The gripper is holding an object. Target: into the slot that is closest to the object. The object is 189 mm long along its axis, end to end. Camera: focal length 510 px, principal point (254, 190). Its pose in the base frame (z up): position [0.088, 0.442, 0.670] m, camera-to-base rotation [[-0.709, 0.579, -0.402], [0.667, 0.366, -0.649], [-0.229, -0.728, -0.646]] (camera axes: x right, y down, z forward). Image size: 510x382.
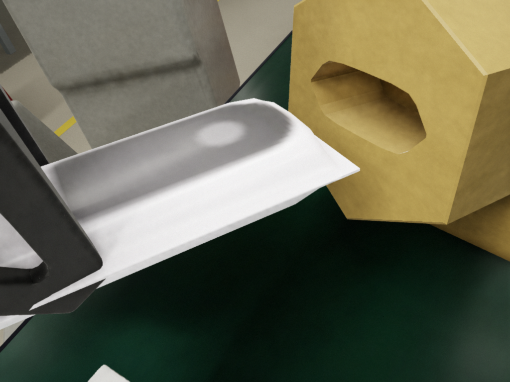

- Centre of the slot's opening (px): (362, 105)
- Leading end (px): (308, 131)
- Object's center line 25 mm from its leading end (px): (239, 158)
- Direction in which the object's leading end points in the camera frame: [0.88, -0.36, 0.30]
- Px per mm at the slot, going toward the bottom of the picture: 2.9
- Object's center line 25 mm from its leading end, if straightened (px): (242, 151)
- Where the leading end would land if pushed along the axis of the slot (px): (365, 115)
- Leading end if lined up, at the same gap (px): (305, 121)
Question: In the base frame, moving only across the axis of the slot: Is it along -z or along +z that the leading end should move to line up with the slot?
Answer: +z
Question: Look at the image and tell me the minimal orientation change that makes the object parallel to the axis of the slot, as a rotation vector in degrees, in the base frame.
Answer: [-3, -8, 6]
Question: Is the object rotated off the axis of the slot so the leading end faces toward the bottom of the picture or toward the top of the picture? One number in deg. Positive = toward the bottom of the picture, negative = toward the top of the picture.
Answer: -4
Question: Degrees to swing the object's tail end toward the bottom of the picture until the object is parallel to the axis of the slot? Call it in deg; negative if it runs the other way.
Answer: -4
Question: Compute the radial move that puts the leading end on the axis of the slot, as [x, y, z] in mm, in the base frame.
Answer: [-1.1, -1.8, 2.7]
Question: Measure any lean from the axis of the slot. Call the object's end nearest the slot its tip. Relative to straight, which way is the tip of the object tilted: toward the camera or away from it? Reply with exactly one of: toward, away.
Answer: toward
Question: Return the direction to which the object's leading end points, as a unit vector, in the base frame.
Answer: [-0.96, 0.26, -0.14]
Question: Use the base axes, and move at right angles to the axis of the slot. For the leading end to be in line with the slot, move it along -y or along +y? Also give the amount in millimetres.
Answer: 1.8 mm -y
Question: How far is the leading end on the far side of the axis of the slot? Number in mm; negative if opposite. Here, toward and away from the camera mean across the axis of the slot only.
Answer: -0.2
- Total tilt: 10°
